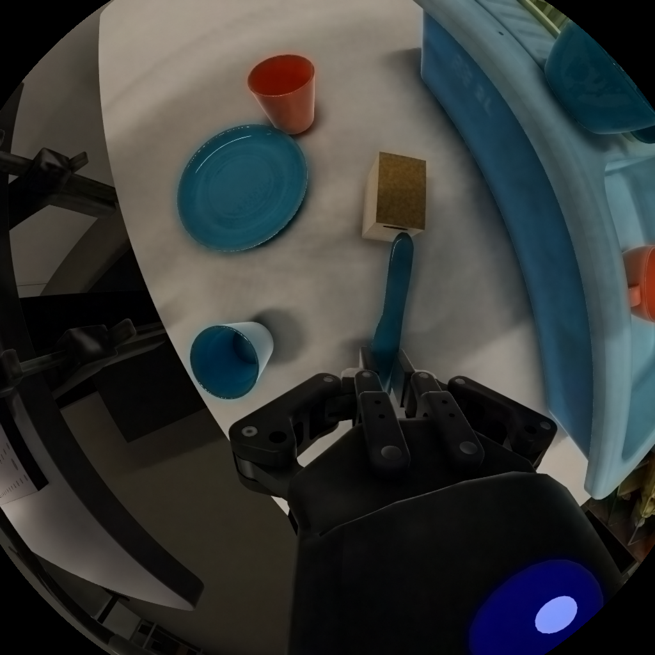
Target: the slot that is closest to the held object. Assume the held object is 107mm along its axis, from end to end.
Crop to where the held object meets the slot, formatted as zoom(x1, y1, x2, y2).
zoom(330, 210, 450, 330)
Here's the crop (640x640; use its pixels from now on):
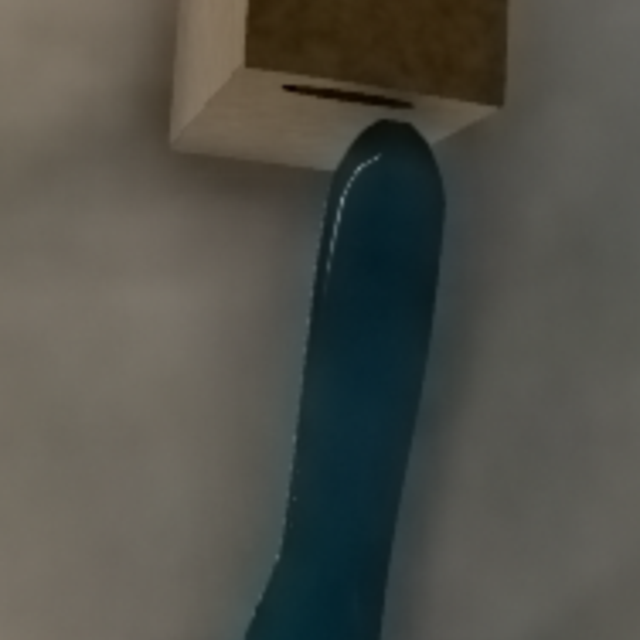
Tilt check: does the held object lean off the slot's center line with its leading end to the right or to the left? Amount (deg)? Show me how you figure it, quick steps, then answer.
Leading end at (395, 120)
50 mm back along its center line: (334, 586)
If it were straight, that would be at (353, 606)
The difference has a component of 20.9 px to the left
At about 9.43 px/mm, that's 20.9 / 9.43 = 2.2 mm
Its tail end leans asin(2.2 / 50) = 3° that way, so its leading end points to the right
Answer: 3° right
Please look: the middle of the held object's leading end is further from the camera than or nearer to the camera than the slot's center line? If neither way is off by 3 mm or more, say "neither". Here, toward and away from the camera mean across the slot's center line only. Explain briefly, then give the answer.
Leading end at (395, 120), slot at (348, 96)
Gap along the axis ≈ 1.1 mm
Pushed straight in, it lands at (396, 110)
Its miss has a component of 9.5 px further from the camera
Scale that way ≈ 2.28 px/mm
Offset = 9.5 / 2.28 = 4.2 mm
Answer: further
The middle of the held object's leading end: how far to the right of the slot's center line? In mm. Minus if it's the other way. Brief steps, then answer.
Leading end at (395, 120), slot at (348, 96)
Gap along the axis ≈ 1.1 mm
Pushed straight in, it lands at (396, 110)
Its miss has a component of 48.4 px to the right
Scale that way ≈ 9.88 px/mm
Offset = 48.4 / 9.88 = 4.9 mm
Answer: +4.9
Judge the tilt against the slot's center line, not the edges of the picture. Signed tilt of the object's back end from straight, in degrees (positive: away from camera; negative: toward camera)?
+11°
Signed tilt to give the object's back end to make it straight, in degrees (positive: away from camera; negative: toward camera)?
-11°
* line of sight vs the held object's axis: 88°
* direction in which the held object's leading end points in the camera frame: [0.08, -0.94, -0.33]
